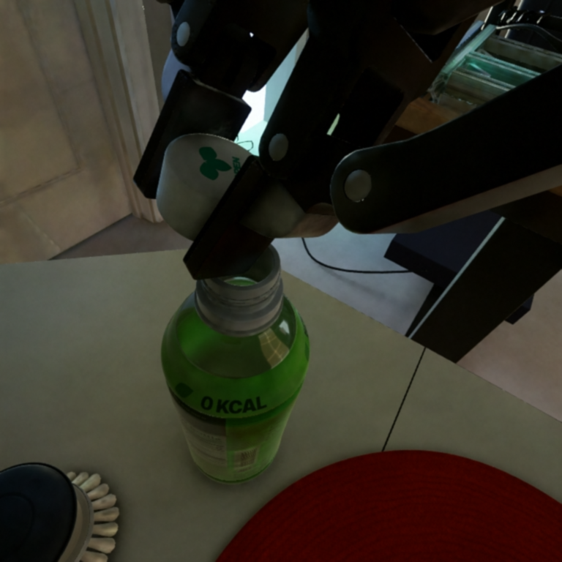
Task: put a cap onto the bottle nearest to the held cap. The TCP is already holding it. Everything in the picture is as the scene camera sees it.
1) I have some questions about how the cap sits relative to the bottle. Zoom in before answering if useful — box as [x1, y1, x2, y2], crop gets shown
[120, 60, 360, 300]
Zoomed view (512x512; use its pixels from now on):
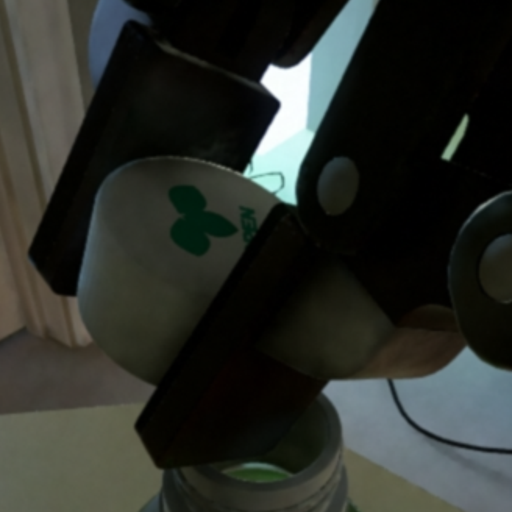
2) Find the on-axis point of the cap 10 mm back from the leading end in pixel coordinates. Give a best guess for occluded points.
(202, 268)
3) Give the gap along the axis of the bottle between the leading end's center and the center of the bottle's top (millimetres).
13
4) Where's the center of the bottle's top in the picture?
(259, 425)
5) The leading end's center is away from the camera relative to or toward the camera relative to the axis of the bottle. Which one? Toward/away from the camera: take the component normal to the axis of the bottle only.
Away
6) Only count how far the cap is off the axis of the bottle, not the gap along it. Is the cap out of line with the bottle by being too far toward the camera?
No
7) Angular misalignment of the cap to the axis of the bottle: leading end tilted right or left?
Left
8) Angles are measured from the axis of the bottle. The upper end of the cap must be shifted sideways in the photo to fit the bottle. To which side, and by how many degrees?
Left, 17°
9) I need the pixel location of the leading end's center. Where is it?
(184, 322)
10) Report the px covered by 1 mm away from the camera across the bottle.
4.9
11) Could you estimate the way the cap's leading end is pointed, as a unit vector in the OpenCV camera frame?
[-0.39, 0.58, 0.71]
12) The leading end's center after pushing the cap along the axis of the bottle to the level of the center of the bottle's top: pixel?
(189, 384)
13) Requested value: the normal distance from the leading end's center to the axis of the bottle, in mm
14
